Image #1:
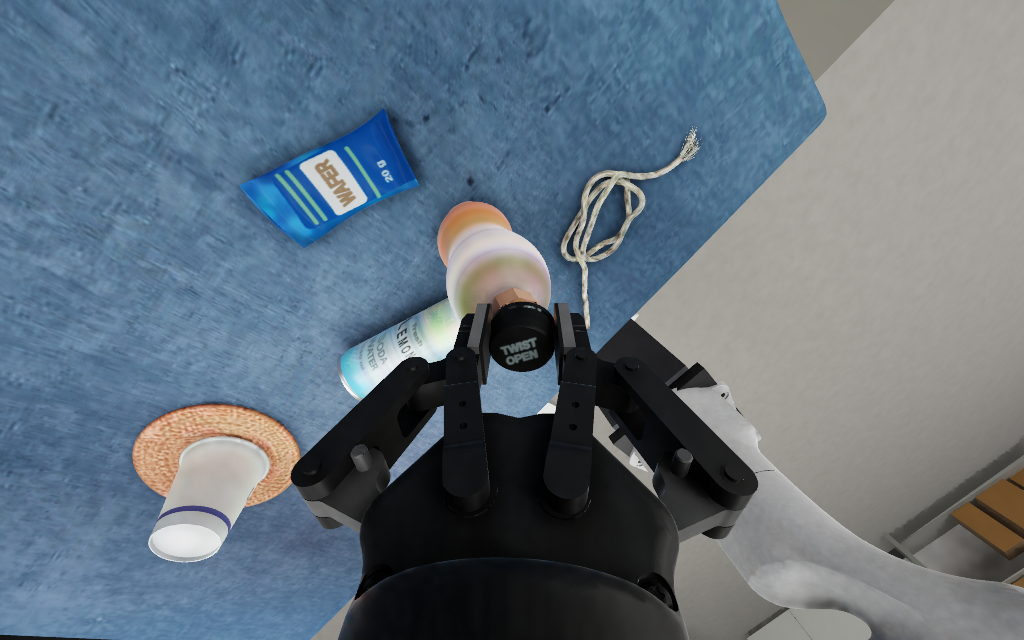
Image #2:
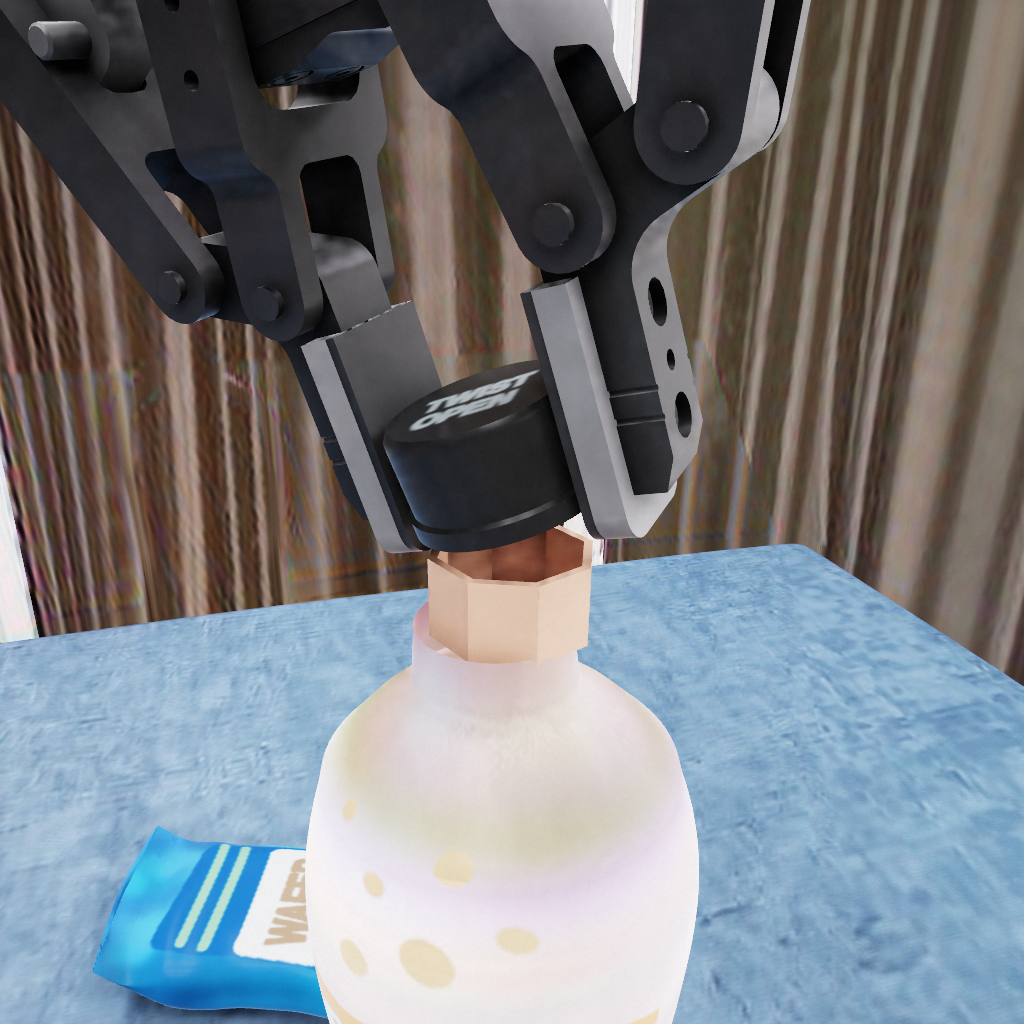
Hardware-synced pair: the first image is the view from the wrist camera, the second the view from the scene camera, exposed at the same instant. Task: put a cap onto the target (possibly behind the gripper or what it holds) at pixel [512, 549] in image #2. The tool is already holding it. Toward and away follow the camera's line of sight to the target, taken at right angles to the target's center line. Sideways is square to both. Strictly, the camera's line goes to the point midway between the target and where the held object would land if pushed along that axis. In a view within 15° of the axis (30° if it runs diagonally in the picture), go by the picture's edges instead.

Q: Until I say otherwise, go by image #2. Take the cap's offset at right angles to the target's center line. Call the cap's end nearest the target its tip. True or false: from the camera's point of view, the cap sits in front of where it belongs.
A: False
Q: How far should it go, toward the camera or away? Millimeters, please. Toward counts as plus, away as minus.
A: +0.6 mm
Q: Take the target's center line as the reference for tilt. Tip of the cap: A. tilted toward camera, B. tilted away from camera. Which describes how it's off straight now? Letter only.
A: B
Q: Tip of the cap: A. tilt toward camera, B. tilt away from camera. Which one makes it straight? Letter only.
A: A
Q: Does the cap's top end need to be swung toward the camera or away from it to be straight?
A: The top end needs to be swung away from the camera.
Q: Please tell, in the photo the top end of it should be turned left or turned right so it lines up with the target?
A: right
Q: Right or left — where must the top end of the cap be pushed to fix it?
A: It must be pushed to the right.
